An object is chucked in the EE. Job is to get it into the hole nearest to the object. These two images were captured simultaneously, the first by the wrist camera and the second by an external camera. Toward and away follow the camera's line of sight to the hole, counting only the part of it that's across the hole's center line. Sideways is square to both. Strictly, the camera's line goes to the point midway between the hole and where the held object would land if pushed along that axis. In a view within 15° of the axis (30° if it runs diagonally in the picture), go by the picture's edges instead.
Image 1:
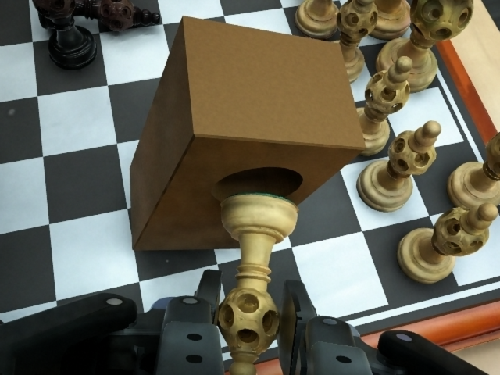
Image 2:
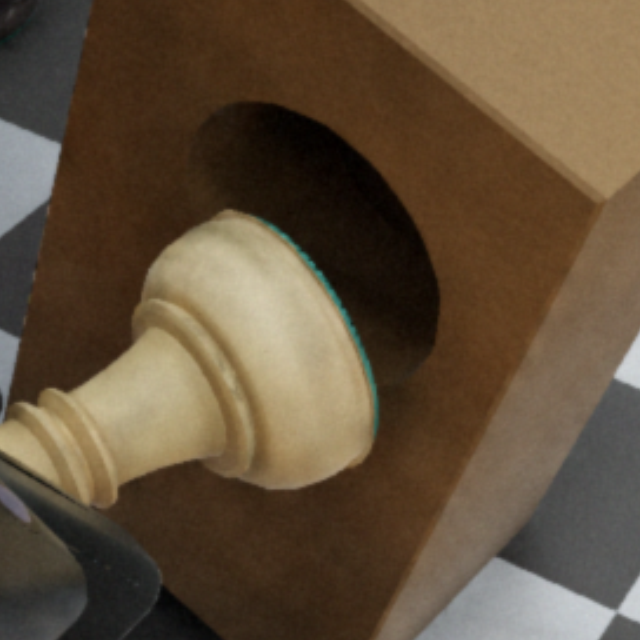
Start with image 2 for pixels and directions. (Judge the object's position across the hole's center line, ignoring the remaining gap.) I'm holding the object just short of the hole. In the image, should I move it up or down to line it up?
up
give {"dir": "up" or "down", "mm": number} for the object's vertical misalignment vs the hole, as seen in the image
{"dir": "down", "mm": 6.1}
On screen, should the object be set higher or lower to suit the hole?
higher
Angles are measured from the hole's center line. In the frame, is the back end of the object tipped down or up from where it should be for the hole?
up
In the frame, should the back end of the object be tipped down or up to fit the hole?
down
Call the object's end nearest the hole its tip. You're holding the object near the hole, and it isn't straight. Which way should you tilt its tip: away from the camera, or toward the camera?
away
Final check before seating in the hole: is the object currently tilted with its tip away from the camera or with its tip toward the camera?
It is tilted with its tip 9° toward the camera.
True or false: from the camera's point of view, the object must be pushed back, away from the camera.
False
